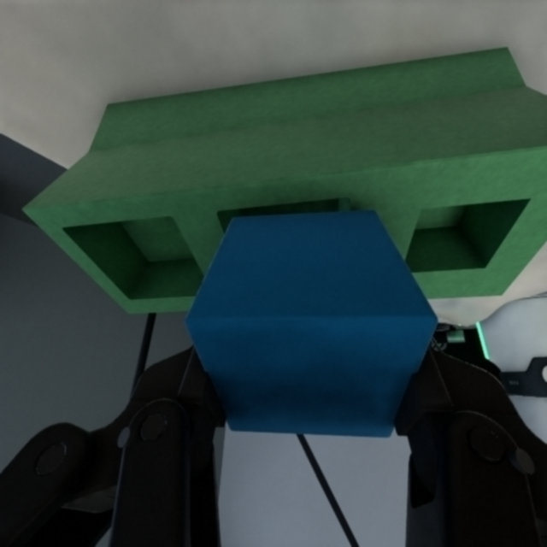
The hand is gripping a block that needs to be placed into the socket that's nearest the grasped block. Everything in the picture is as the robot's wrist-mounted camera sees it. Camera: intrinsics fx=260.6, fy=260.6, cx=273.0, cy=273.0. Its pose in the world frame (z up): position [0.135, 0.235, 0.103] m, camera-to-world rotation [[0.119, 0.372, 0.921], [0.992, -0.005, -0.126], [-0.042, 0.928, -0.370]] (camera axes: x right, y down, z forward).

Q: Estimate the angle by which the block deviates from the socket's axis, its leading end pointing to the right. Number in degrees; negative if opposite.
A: +0.9

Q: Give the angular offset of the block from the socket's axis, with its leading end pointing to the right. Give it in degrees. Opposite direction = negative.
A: +0.9

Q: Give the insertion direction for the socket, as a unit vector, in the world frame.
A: [0.34, -0.03, -0.94]

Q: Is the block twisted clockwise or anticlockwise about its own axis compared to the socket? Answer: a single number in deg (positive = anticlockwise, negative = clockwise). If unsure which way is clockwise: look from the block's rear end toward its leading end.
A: -2.9

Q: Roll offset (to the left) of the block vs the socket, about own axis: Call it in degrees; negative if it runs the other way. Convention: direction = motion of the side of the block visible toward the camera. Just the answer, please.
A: -2.9

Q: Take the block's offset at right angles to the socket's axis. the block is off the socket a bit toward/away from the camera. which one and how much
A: toward, 2.5 mm

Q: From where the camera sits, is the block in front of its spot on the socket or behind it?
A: in front

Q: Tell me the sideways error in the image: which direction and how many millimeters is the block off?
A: Right, 6.0 mm

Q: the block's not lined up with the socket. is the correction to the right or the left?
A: to the left

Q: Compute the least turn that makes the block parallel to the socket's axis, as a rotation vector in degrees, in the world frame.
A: [0, 12, -1]

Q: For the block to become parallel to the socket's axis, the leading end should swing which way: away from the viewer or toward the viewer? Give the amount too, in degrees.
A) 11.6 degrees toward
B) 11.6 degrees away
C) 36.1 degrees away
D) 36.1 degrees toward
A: A

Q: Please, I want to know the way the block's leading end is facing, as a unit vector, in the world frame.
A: [0.52, -0.02, -0.85]

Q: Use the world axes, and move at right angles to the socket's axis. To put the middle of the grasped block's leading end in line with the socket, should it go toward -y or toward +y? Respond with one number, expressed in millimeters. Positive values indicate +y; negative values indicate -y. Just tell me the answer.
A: -6.0

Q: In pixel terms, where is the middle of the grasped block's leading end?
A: (303, 271)

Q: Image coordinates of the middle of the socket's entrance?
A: (288, 254)

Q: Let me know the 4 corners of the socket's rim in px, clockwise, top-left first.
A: (215, 211), (351, 196), (344, 287), (246, 293)

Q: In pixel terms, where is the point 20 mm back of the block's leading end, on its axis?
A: (304, 307)

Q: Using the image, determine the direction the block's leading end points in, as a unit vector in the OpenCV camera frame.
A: [0.07, -0.60, 0.80]

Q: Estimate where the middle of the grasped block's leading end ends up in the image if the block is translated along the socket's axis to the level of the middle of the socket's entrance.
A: (302, 250)
